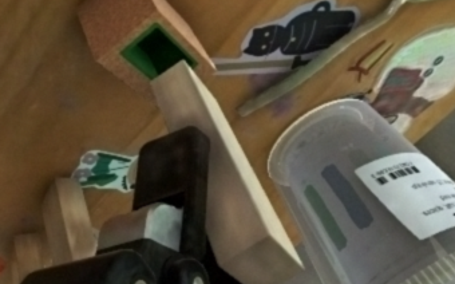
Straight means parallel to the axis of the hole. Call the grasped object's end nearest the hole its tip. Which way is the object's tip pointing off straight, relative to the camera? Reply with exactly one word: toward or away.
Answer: away

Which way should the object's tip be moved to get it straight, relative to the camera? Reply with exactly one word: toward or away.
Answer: toward

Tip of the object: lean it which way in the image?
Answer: Left

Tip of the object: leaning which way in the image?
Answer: Right

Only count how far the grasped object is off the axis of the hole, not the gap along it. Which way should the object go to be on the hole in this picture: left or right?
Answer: left

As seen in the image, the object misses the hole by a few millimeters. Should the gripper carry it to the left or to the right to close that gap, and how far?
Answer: To the left, 1.9 mm

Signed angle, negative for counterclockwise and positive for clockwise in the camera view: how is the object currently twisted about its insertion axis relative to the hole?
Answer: 5°

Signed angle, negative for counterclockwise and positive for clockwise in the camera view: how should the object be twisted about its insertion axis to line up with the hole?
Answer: -5°

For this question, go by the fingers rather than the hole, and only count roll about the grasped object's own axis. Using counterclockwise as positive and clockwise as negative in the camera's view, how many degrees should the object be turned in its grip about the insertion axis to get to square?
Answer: +6°

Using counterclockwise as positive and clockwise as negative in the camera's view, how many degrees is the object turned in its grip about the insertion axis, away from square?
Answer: -6°

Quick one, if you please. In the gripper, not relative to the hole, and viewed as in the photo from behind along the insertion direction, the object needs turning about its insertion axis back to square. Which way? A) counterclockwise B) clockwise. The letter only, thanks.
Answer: A
